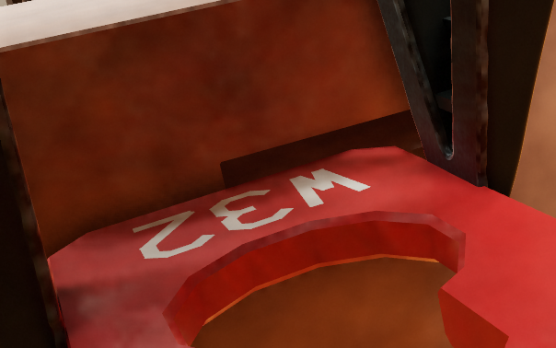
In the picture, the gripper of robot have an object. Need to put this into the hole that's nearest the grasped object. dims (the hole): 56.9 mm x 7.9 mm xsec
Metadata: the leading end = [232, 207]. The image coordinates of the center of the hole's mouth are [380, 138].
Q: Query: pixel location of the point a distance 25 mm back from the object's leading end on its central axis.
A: [276, 251]

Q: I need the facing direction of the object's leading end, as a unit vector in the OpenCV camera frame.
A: [-0.48, -0.09, 0.87]

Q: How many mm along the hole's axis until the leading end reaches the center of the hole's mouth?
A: 7.7 mm

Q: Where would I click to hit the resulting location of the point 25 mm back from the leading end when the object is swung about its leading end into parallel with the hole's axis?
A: [263, 274]

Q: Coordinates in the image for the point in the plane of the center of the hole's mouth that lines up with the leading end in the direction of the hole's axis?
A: [224, 191]

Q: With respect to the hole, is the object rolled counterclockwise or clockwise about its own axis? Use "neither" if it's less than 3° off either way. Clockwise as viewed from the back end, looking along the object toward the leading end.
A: neither

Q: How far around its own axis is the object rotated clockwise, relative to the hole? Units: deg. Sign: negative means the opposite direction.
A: 1

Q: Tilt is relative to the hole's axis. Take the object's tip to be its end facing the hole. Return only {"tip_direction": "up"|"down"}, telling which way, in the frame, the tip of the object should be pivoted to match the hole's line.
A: {"tip_direction": "up"}

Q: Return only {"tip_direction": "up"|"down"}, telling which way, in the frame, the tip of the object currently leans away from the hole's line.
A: {"tip_direction": "down"}

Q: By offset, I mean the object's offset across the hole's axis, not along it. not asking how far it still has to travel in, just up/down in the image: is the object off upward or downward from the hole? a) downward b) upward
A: a

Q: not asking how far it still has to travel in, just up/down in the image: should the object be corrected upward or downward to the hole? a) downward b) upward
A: b

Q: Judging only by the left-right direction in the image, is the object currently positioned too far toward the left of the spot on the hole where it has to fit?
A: Yes

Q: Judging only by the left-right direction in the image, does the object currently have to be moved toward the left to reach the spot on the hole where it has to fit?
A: No
